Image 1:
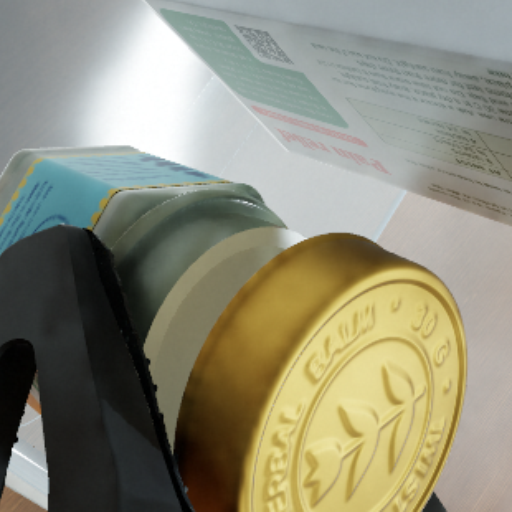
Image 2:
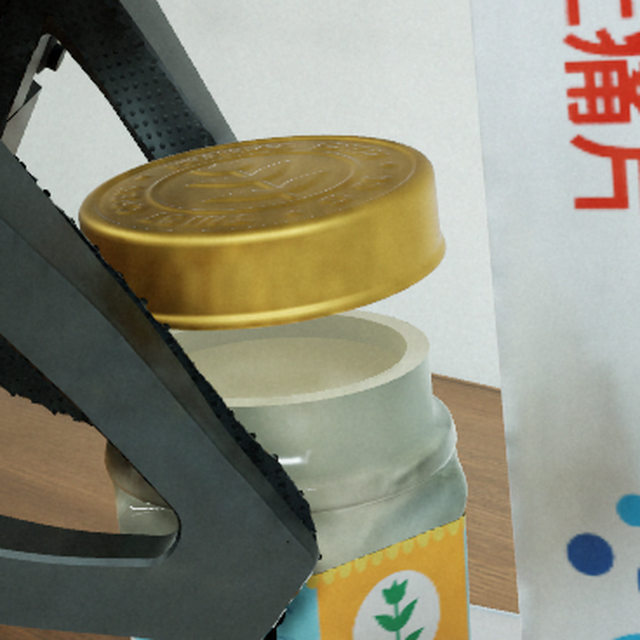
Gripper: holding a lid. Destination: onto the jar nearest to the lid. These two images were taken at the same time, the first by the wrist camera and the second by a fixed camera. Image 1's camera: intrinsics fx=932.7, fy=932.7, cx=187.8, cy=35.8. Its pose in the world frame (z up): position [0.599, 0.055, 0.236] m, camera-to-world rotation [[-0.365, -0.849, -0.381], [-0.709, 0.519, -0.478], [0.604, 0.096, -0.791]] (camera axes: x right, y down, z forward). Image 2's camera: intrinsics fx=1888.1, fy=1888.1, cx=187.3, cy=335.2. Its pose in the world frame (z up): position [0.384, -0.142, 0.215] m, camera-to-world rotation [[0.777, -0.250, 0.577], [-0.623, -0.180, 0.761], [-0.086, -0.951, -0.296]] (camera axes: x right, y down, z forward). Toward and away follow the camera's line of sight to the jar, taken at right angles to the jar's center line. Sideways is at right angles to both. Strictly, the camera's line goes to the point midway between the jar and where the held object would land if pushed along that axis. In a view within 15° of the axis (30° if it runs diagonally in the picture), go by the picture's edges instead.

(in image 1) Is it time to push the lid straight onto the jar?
No. Tilt the lid's rear end 3° to the near side, pivoting on its leading end. Then push it straight on.
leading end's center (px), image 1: [302, 392]
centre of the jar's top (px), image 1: [248, 361]
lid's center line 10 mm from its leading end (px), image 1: [365, 431]
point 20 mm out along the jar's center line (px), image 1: [364, 427]
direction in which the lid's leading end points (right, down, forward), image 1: [-0.63, -0.15, 0.76]
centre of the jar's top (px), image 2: [272, 352]
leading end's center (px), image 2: [265, 269]
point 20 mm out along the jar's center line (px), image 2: [259, 180]
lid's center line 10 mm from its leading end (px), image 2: [254, 183]
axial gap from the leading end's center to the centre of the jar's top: 9.8 mm
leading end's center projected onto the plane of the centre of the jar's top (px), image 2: [271, 353]
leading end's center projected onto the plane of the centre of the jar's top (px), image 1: [248, 362]

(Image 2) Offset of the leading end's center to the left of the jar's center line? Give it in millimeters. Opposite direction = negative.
0.1

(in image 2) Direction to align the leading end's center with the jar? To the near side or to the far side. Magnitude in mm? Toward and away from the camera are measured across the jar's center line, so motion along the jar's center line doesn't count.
0.1 mm to the far side
